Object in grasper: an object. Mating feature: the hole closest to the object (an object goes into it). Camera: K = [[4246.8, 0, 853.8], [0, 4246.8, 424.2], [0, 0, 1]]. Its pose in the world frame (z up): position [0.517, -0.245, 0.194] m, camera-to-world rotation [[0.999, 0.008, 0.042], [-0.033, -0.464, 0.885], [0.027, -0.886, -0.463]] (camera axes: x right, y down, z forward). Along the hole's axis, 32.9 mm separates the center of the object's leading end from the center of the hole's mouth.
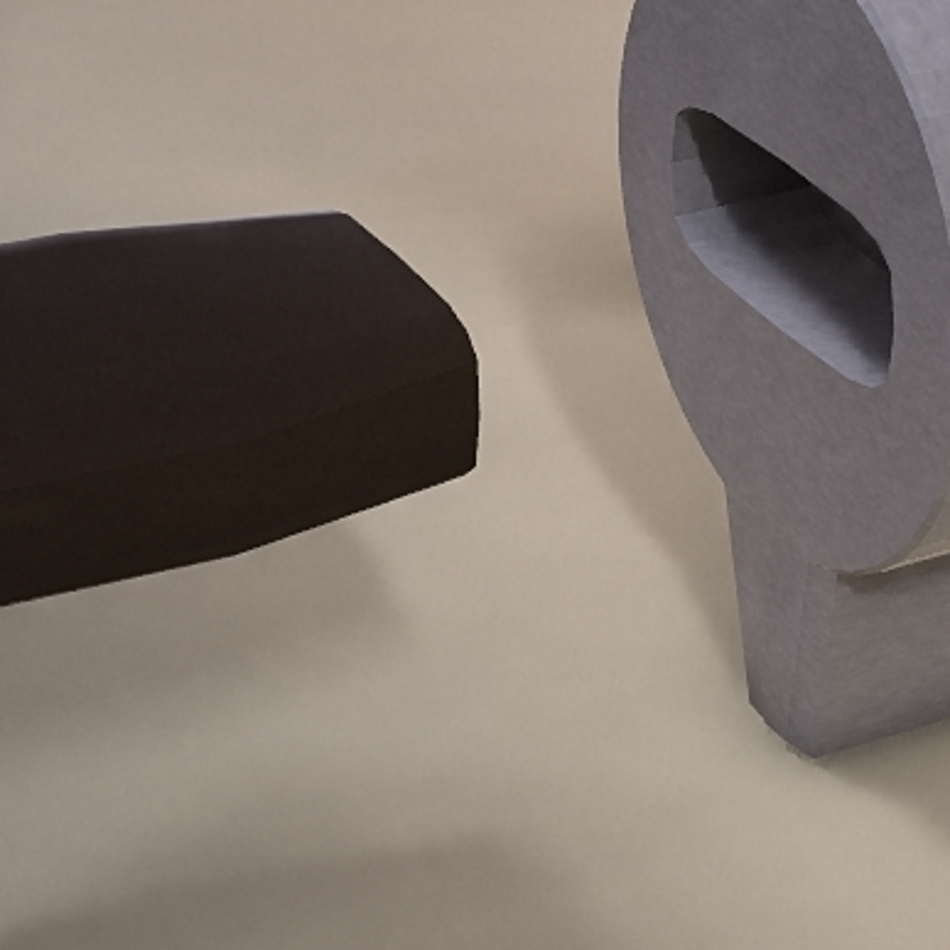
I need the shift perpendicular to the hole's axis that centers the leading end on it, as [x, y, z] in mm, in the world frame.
[-0.1, 0.2, 0.5]
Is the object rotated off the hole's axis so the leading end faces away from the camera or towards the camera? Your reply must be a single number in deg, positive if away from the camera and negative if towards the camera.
2.0
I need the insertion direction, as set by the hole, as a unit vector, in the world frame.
[0.87, 0.49, 0.00]
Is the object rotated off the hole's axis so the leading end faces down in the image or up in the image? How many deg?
1.0 degrees down
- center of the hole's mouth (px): (778, 243)
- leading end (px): (401, 338)
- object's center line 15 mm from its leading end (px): (218, 376)
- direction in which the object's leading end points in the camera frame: [0.84, -0.20, 0.50]
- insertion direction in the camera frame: [0.86, -0.22, 0.47]
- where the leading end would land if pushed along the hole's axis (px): (779, 250)
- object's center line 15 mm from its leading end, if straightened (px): (216, 380)
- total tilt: 2.2 degrees
